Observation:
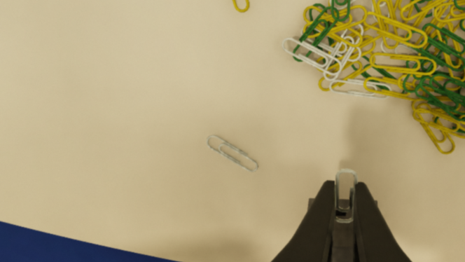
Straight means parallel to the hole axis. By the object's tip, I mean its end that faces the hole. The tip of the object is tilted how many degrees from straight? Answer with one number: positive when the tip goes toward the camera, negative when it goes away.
-6°
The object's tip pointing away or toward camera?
away
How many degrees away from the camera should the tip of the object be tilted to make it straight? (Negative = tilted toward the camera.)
-6°
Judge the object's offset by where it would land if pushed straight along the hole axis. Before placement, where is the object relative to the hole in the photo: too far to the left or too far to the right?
It's too far to the right.
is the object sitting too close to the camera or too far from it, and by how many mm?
too close to the camera, 6.4 mm
